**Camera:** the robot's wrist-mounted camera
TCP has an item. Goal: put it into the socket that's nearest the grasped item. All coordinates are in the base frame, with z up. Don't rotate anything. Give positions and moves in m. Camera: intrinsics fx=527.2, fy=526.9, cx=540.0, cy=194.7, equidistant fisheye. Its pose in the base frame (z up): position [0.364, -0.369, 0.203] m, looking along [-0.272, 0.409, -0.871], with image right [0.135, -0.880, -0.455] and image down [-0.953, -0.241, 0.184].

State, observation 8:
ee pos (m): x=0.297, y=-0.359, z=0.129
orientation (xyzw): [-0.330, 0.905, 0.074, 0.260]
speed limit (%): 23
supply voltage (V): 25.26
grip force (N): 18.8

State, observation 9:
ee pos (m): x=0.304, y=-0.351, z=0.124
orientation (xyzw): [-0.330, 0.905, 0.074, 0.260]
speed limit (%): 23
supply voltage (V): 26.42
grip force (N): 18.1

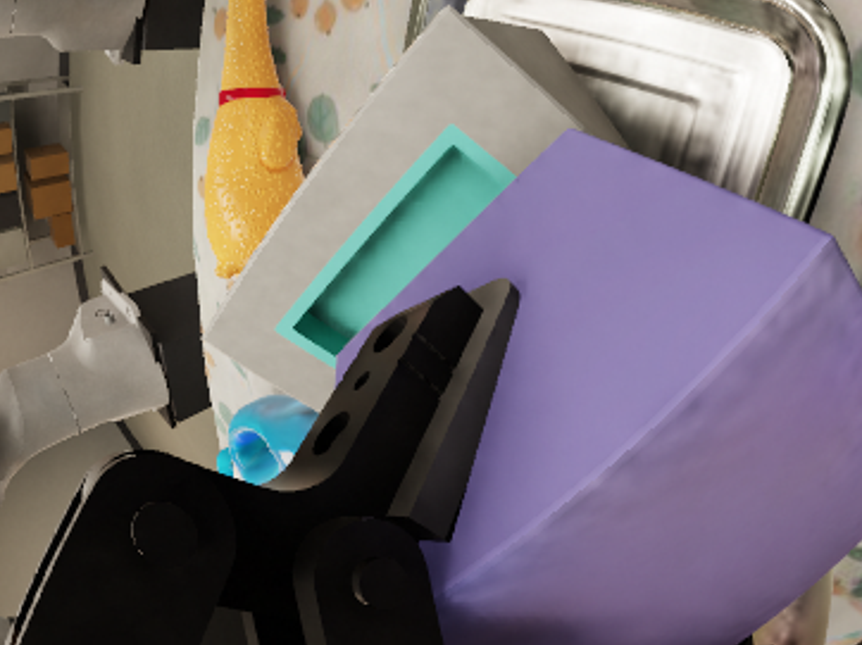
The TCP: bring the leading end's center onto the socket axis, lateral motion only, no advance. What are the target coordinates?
x=0.292, y=-0.338, z=0.135

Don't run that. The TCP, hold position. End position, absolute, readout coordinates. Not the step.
x=0.304, y=-0.351, z=0.124

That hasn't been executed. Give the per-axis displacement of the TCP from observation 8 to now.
x=0.007, y=0.008, z=-0.005
